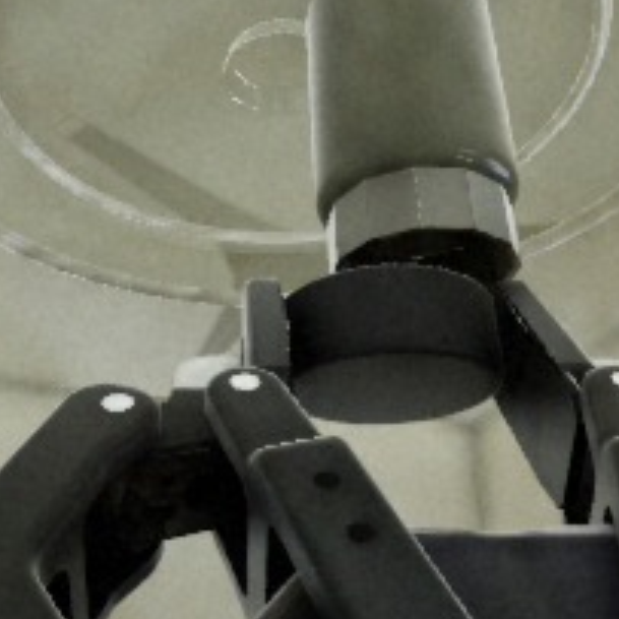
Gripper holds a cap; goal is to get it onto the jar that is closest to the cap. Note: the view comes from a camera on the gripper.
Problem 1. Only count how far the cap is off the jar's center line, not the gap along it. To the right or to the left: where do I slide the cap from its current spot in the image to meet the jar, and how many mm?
To the right, 9.1 mm

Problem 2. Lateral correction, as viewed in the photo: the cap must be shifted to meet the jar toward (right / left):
Right
